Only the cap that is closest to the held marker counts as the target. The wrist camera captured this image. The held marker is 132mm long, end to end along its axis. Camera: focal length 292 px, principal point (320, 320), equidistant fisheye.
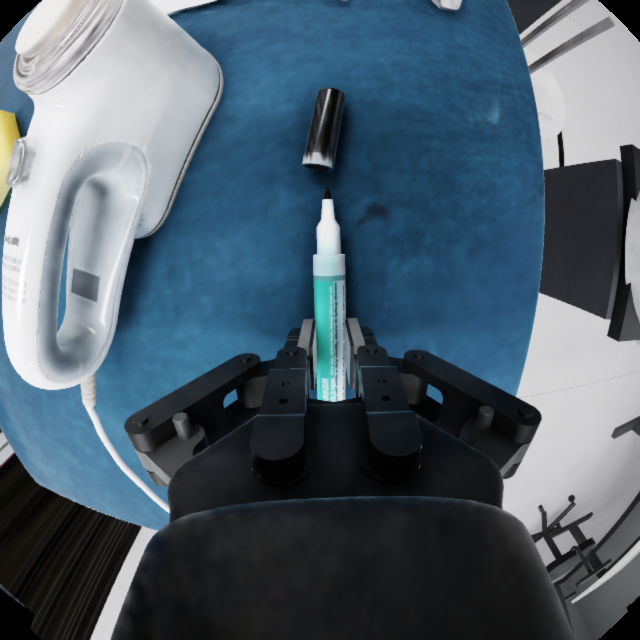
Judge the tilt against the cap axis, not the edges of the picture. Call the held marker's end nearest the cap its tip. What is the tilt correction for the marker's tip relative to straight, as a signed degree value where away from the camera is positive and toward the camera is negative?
-3°
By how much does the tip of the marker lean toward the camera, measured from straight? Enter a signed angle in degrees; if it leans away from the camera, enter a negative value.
-3°
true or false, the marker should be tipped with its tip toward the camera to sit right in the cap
true
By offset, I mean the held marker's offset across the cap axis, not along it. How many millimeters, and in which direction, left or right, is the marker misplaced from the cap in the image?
6.5 mm, right
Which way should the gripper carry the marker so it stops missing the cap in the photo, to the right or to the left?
It should carry it to the left.
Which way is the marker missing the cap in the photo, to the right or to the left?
It's missing it to the right.
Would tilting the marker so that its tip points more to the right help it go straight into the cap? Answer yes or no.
yes
